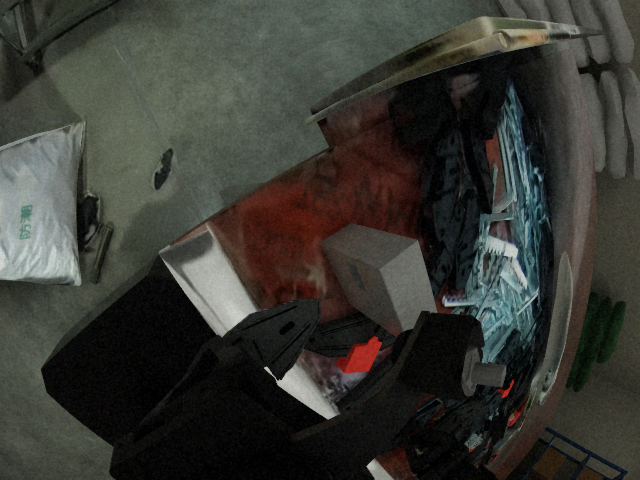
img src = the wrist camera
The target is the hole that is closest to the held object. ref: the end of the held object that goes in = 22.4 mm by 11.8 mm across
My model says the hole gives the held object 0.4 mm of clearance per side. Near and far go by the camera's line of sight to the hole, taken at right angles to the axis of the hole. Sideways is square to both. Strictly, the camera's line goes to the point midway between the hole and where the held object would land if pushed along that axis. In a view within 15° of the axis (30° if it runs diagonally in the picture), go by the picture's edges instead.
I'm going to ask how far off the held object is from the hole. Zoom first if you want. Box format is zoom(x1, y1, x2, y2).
zoom(220, 200, 430, 410)
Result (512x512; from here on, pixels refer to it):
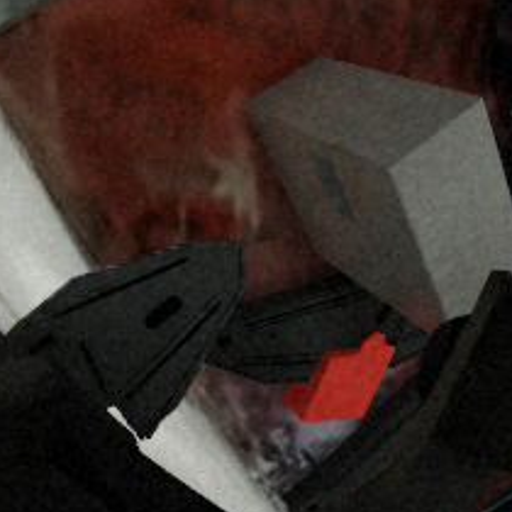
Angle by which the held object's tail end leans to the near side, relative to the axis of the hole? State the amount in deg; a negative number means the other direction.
7.6
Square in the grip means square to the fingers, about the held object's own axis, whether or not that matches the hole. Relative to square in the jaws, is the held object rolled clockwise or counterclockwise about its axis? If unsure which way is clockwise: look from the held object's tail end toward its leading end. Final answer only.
counterclockwise
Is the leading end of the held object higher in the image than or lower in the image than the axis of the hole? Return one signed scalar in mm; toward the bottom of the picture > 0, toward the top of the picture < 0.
-1.8
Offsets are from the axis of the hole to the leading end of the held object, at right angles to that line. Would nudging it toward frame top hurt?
Yes
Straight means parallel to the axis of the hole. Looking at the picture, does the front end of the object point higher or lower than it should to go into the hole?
higher
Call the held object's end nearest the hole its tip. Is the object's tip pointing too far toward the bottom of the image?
No
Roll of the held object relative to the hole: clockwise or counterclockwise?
counterclockwise
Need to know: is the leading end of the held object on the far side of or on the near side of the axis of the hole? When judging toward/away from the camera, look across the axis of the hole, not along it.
far side
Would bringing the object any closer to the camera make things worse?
No
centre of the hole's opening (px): [332, 186]
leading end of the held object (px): [237, 245]
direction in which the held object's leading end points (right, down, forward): [0.71, -0.57, 0.42]
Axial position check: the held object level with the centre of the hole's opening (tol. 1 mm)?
no
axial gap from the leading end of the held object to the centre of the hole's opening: 31.5 mm
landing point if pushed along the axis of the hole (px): [325, 184]
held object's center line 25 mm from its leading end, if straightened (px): [163, 294]
